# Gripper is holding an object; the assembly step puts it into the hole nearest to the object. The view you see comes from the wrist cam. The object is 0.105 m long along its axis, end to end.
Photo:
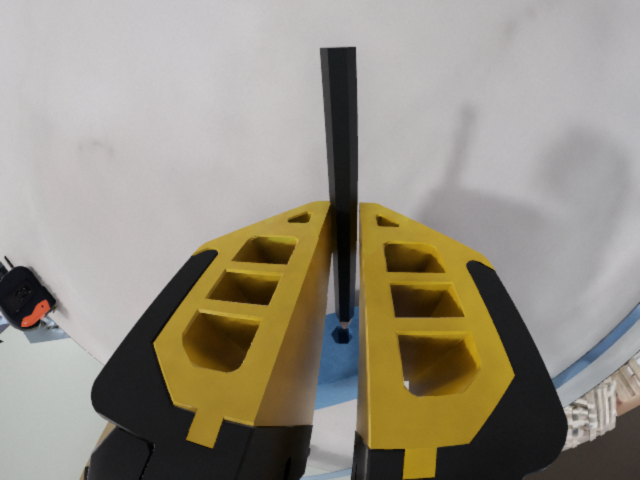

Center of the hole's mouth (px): [342, 334]
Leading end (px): [344, 331]
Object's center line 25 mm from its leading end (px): [344, 297]
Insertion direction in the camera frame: [0.09, 0.71, 0.70]
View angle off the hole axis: 26°
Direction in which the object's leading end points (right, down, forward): [0.07, 0.75, 0.66]
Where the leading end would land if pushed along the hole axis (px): [344, 333]

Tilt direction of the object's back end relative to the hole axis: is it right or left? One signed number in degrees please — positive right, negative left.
1

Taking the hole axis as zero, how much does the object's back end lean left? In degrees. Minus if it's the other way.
-1

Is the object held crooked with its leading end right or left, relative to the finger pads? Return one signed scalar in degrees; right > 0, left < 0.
0

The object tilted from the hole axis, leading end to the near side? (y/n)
Yes

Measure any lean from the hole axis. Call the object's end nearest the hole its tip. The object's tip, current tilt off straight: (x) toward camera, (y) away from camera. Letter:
x

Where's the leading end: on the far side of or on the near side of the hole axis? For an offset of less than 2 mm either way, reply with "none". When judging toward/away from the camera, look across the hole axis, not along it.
none
